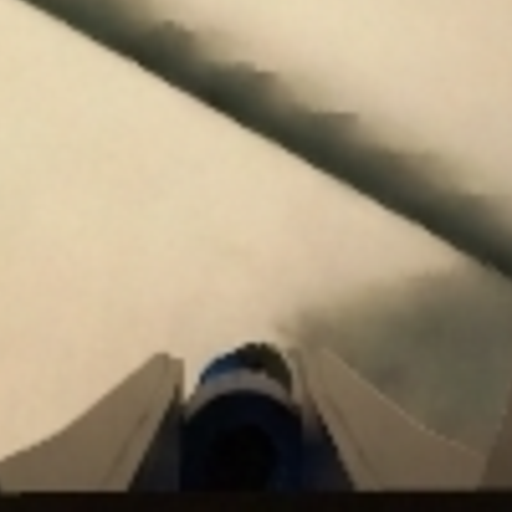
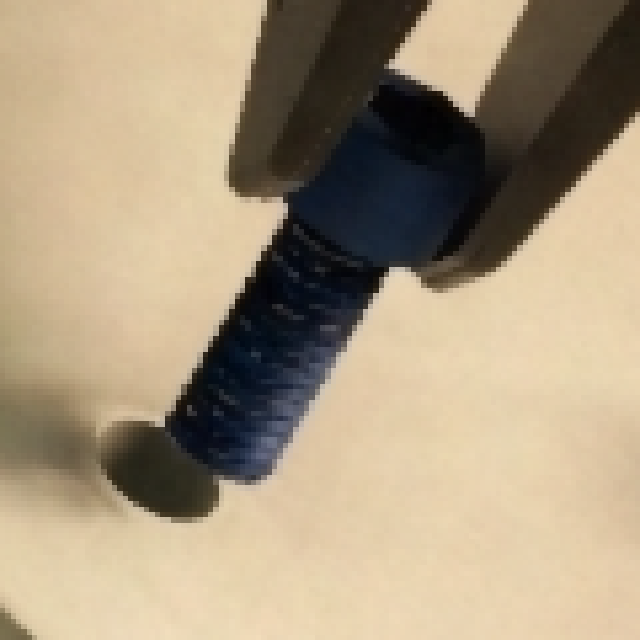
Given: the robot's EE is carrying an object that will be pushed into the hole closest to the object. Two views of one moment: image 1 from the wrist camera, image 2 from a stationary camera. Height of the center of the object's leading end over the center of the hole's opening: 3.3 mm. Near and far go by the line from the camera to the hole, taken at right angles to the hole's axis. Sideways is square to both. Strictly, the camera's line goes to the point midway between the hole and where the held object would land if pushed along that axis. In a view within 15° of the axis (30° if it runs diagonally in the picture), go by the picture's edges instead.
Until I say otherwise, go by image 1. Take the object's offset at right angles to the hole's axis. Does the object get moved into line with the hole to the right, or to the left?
right
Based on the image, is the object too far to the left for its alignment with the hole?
Yes
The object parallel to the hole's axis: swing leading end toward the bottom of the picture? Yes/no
Yes
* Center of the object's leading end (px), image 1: (233,393)
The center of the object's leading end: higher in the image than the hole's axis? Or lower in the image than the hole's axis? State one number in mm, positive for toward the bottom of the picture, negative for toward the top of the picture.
0
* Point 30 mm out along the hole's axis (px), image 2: (369,157)
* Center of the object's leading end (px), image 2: (215,450)
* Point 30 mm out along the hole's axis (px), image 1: (267,399)
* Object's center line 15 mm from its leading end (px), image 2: (320,271)
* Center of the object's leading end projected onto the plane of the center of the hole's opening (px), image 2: (193,483)
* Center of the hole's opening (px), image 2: (158,469)
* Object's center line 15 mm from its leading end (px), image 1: (238,430)
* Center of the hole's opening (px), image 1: (257,390)
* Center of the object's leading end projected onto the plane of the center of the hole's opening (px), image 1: (233,392)
